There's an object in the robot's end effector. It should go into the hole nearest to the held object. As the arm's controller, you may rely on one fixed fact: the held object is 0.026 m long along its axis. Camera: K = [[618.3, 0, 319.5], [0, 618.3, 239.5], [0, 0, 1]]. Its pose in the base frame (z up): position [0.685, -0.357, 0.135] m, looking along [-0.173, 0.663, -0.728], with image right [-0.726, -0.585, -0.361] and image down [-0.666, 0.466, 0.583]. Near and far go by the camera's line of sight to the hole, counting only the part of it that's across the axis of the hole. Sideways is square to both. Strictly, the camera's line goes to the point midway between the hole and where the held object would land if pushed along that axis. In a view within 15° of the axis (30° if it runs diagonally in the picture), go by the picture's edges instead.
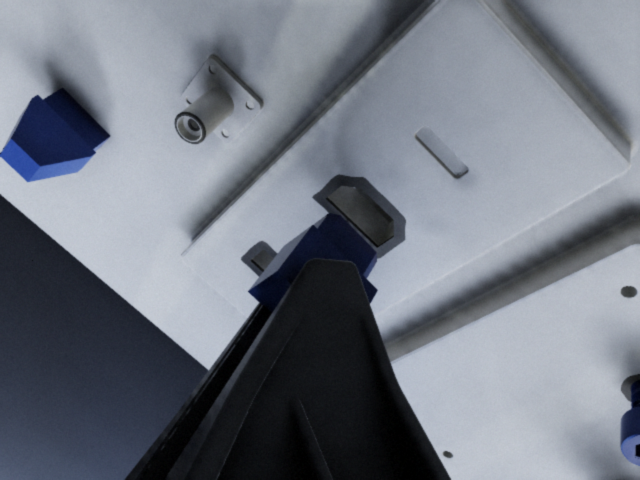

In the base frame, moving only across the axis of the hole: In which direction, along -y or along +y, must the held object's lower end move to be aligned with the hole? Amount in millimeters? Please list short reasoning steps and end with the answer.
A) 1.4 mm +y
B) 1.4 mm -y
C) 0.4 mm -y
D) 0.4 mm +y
Move right ≈ 0.0 mm, along [-0.95, -0.31, 0.00]
Move farther from the camera ≈ -1.5 mm, along [-0.31, 0.95, 0.00]
y: 0.0 × -0.31 + -1.5 × 0.95 = -1.4 mm
Answer: B
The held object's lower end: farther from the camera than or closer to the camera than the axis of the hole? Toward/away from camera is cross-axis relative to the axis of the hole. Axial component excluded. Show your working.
Leading end at [348, 240], hole at [363, 214]
Gap along the axis ≈ 9.6 mm
Pushed straight in, it lands at [360, 218]
Its miss has a component of 4.8 px farther from the camera
Scale that way ≈ 3.11 px/mm
Offset = 4.8 / 3.11 = 1.5 mm
Answer: Farther
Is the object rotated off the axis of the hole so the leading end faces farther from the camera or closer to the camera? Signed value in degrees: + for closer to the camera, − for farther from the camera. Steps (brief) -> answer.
Leading end at [348, 240]
10 mm back along its center line: [330, 266]
If it were straight, that would be at [333, 266]
The difference has a component of 2.0 px farther from the camera
At about 3.13 px/mm, that's 2.0 / 3.13 = 0.6 mm
Its back end leans asin(0.6 / 10) = 3° that way, so its leading end points closer to the camera
Answer: 3
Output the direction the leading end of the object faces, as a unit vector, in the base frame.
[-0.04, -0.08, -1.00]
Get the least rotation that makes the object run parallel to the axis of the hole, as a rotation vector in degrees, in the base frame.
[5, -2, 0]
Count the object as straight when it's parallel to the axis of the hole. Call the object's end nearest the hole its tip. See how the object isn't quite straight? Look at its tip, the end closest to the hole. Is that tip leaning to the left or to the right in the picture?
Right
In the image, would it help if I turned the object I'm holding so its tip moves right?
No
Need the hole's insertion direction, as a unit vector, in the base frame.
[0.00, 0.00, -1.00]
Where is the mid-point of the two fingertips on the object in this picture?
[309, 275]
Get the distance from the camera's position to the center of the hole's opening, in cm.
15.4 cm
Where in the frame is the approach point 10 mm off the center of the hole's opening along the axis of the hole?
[350, 237]
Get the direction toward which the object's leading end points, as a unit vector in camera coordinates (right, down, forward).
[0.43, -0.59, 0.68]
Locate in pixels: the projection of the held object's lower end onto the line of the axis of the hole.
[350, 236]
